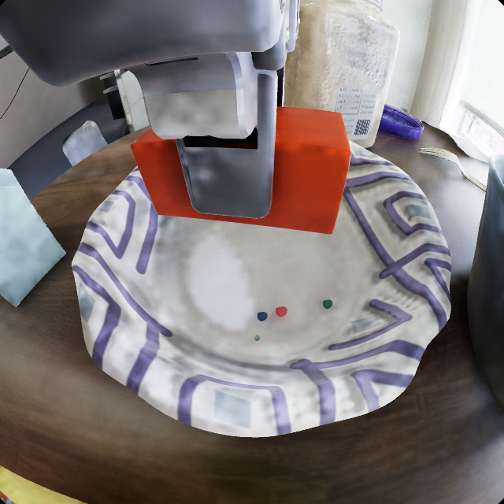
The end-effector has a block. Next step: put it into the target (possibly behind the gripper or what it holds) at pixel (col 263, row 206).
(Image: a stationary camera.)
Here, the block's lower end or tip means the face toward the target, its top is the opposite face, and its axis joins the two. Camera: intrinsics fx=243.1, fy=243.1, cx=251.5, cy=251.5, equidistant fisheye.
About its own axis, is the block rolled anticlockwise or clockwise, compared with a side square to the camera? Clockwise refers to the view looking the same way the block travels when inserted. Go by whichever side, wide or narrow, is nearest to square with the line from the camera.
clockwise
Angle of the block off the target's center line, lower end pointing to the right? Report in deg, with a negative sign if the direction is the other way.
3
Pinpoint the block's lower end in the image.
(247, 195)
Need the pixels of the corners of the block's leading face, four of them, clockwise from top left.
(189, 170), (331, 181), (333, 236), (156, 216)
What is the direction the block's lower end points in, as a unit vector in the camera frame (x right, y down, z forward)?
[0.06, 0.62, 0.78]
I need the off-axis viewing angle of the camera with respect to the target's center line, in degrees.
50 degrees
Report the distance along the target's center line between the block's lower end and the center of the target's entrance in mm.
5.5 mm
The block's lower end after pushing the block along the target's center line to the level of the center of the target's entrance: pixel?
(248, 207)
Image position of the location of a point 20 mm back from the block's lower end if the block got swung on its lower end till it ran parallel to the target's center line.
(246, 144)
